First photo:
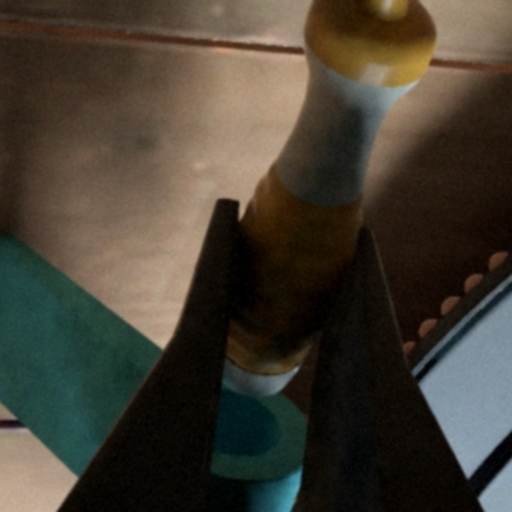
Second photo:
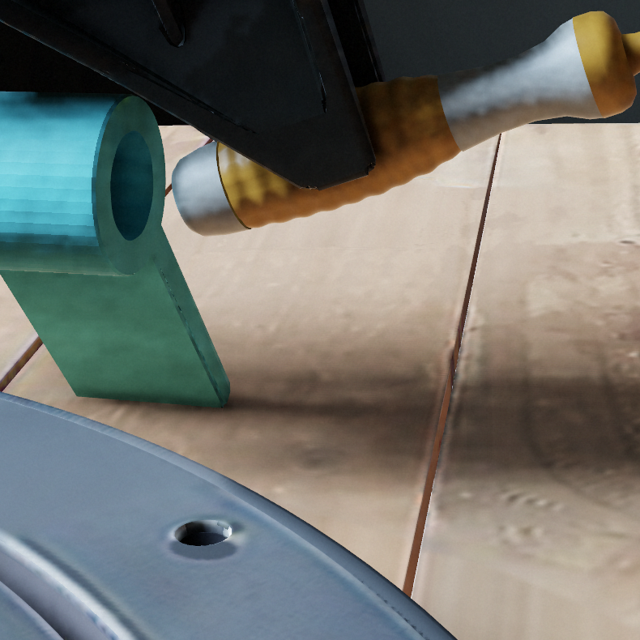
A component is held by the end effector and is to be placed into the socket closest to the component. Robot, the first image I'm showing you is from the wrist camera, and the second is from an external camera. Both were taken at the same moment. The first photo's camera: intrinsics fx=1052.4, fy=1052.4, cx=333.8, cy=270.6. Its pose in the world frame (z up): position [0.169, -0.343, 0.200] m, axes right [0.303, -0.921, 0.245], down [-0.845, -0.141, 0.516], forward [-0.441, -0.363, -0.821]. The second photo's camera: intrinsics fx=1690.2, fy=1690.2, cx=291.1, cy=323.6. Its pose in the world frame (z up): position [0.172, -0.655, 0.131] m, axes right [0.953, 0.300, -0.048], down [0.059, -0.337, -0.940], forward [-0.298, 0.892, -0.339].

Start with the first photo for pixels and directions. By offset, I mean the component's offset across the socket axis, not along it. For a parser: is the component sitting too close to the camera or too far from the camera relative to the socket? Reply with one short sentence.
It is too far from the camera.
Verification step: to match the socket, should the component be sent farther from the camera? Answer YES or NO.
NO
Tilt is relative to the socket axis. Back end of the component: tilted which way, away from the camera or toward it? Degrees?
Toward the camera, 19°
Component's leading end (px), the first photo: (249, 371)
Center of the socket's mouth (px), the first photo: (230, 421)
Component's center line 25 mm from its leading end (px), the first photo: (282, 278)
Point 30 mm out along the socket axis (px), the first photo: (277, 277)
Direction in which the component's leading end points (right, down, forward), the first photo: [-0.27, 0.65, 0.71]
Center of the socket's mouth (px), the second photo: (132, 185)
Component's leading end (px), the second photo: (183, 201)
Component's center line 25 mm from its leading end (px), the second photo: (319, 156)
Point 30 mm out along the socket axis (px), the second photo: (300, 192)
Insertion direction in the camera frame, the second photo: [-0.95, -0.06, 0.30]
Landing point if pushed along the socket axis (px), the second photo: (130, 199)
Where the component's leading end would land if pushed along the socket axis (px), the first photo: (234, 414)
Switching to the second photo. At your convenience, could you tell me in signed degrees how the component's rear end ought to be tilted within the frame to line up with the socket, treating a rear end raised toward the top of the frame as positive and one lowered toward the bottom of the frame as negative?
-19°
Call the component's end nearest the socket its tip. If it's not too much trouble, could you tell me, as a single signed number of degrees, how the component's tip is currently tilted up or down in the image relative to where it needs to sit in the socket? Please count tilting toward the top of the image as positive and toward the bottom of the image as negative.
-19°
